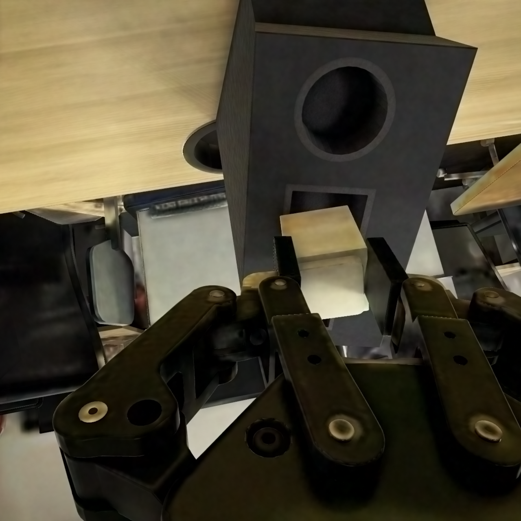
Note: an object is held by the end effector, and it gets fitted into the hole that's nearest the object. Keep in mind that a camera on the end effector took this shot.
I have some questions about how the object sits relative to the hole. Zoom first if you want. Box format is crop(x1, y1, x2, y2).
crop(220, 130, 390, 300)
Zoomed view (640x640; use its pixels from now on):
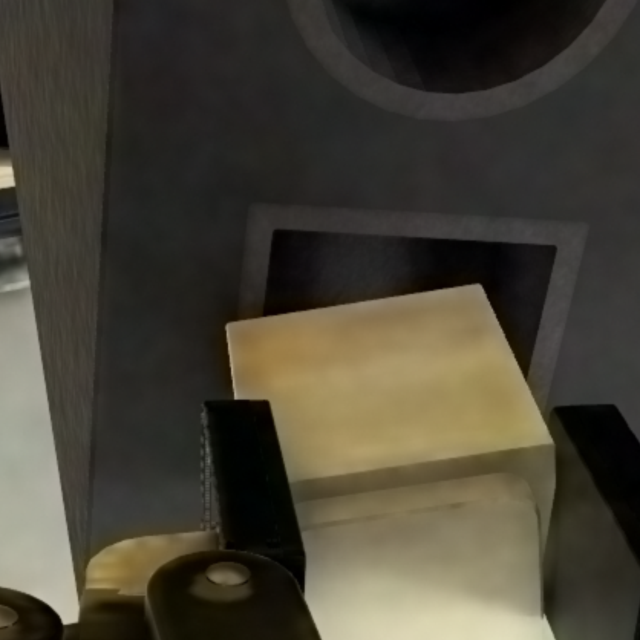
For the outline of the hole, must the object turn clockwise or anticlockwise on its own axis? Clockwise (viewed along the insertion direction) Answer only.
Clockwise
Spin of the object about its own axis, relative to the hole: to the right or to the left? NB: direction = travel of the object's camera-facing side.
Left
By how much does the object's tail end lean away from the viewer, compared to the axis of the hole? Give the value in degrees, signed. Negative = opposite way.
-1
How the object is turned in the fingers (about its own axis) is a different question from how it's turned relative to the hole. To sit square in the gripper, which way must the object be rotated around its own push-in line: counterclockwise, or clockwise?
It must be rotated clockwise, by 10 degrees.
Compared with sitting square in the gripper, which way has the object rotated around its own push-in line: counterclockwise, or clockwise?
It has rotated counterclockwise, by 10 degrees.
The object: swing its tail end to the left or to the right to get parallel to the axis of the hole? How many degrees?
1° left
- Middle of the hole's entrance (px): (393, 362)
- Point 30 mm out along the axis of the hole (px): (428, 487)
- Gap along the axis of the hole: 10.0 mm
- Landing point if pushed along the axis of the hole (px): (354, 373)
